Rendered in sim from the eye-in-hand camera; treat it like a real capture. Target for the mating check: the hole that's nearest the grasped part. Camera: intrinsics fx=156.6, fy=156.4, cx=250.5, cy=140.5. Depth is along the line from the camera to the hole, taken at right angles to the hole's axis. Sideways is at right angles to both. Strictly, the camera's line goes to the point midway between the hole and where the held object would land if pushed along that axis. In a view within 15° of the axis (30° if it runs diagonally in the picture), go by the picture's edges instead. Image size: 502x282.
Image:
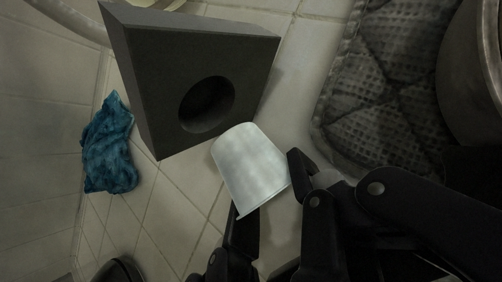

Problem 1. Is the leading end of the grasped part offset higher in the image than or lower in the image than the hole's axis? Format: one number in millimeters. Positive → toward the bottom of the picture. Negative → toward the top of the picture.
4.1
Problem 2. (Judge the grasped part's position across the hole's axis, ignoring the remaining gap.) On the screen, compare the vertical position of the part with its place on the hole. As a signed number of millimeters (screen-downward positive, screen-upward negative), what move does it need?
-4.1 mm
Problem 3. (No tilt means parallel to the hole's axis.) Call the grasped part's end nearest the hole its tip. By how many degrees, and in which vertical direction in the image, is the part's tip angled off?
11° up
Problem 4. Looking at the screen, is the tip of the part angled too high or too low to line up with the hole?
Too high
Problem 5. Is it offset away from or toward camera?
Away
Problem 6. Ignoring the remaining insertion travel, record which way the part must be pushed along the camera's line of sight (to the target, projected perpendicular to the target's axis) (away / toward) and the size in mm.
Toward, 18.9 mm
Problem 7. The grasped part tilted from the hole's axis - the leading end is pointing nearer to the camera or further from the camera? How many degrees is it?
5 deg nearer
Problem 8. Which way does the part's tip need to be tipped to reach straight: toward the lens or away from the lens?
Away from the lens, by 5°.
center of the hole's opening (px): x=209, y=107
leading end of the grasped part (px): x=233, y=138
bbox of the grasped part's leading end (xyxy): [209, 120, 254, 154]
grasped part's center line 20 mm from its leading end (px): x=249, y=162
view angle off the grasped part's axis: 68 deg
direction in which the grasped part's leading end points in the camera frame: [-0.55, -0.78, 0.30]
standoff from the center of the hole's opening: 17.4 mm
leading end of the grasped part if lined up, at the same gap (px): x=227, y=123
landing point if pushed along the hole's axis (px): x=218, y=123
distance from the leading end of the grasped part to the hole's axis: 19.4 mm
